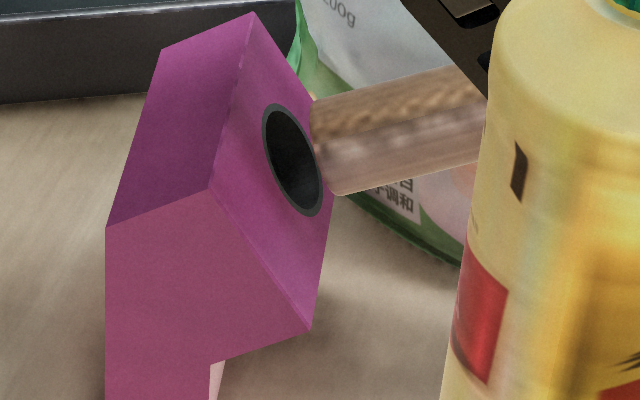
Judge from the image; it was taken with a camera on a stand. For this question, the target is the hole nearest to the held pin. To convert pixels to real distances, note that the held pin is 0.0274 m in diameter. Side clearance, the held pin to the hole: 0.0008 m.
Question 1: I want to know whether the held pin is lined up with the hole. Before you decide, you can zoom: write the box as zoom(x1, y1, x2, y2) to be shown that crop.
zoom(240, 30, 520, 310)
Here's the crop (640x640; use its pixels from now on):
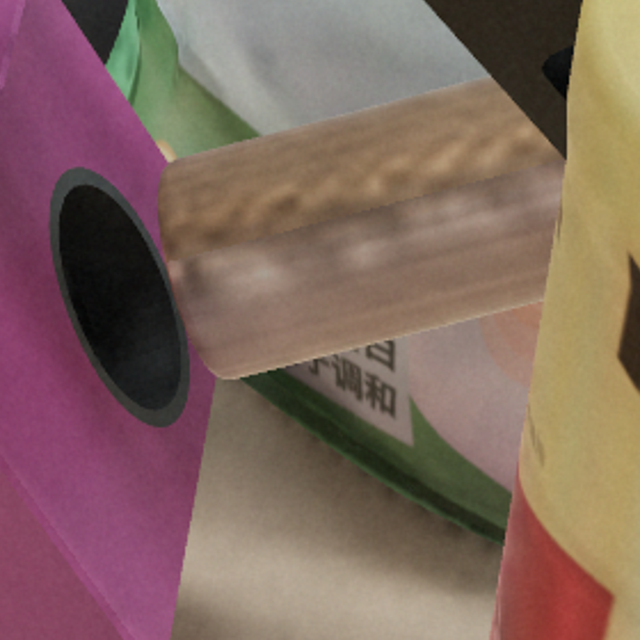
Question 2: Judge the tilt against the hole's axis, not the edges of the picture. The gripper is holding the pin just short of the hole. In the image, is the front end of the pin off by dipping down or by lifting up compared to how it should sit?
up
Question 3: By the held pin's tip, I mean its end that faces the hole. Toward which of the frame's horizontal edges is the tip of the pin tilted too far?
Toward the top edge
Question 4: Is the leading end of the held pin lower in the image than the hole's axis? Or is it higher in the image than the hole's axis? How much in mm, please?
lower, 0.3 mm
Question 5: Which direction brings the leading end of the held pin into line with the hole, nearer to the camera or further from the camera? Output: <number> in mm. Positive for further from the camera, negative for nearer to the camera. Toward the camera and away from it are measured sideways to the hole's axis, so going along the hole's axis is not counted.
-0.4
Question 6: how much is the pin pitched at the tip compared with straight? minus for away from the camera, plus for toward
+8°
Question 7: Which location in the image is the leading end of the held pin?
[193, 272]
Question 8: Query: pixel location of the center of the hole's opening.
[120, 296]
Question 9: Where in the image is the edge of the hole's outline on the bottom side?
[163, 408]
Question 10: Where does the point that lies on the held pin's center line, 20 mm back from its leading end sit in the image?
[350, 231]
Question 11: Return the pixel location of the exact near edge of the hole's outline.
[75, 314]
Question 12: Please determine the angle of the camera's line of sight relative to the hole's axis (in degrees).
67°
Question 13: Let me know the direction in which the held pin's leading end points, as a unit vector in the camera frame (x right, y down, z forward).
[-0.94, 0.24, 0.25]
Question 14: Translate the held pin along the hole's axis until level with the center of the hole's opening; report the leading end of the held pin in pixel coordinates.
[123, 298]
